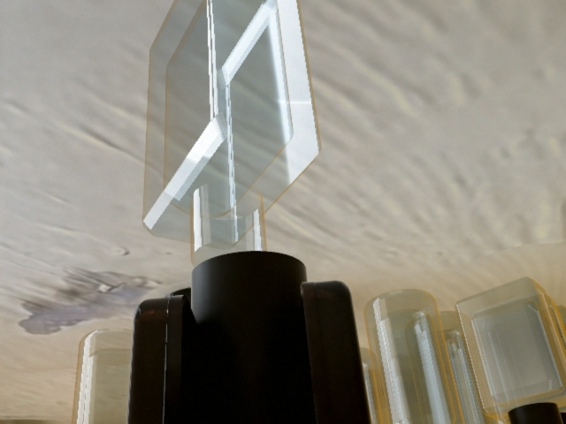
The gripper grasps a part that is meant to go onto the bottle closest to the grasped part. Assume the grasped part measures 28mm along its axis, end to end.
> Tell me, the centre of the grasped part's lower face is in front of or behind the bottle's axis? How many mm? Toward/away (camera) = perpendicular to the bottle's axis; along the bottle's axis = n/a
behind, 3.4 mm
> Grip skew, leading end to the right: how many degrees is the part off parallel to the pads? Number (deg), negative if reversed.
0
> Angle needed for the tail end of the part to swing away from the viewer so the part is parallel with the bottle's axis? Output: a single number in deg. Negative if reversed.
-5
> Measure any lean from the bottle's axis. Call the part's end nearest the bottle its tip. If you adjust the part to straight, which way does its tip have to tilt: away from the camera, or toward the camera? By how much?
Away from the camera, 5 degrees
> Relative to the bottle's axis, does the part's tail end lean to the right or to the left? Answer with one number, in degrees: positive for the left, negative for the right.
0
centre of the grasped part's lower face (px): [248, 274]
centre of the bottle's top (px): [229, 259]
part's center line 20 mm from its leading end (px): [255, 396]
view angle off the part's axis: 68°
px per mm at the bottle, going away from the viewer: 3.0
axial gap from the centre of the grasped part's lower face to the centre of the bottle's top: 1.3 mm
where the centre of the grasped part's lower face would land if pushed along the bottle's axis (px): [248, 267]
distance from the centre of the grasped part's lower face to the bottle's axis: 4.6 mm
